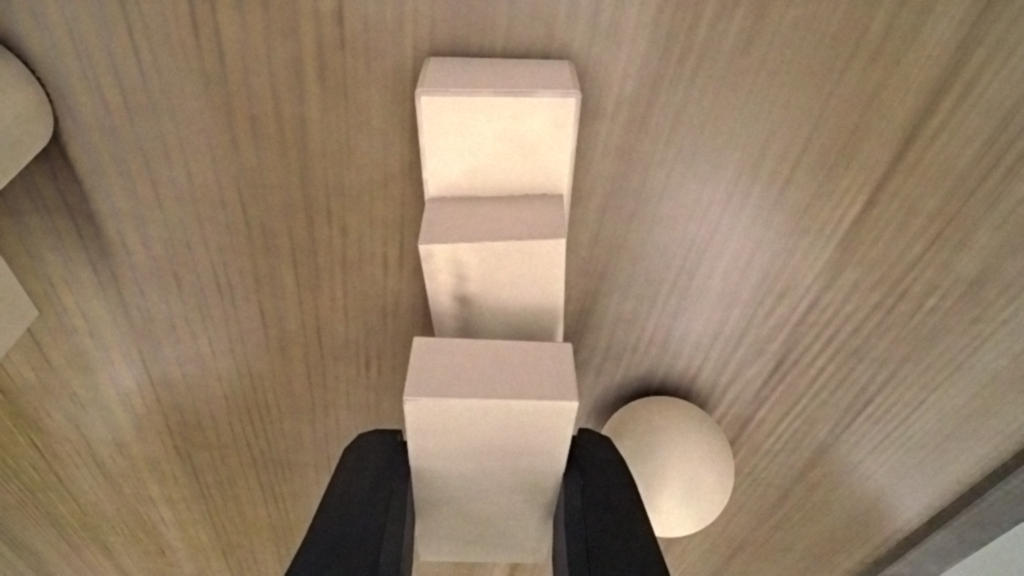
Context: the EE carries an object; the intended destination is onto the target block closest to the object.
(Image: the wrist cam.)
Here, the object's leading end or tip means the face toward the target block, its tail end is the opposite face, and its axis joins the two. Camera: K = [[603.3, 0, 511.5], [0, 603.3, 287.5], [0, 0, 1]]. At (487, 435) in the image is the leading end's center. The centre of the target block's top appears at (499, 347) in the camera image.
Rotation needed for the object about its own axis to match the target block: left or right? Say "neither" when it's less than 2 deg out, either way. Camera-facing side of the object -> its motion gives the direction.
left
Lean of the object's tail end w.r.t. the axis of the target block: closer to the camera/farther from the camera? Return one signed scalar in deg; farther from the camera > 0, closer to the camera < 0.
-2
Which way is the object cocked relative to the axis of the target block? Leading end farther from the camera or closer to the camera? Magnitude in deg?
2 deg farther
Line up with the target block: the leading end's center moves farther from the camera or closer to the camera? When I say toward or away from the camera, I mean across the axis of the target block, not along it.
closer
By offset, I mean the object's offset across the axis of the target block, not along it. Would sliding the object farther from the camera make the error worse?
Yes
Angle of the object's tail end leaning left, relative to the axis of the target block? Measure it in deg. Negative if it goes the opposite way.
+1
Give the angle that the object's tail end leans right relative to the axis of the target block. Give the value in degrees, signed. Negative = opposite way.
-1
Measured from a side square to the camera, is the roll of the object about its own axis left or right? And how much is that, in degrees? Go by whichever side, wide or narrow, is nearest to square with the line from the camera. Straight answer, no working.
1 deg right
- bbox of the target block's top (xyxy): [414, 236, 567, 427]
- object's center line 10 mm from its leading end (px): (487, 476)
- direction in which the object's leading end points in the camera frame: [-0.01, -0.66, 0.75]
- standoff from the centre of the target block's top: 1.39 cm
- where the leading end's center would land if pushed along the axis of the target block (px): (488, 384)
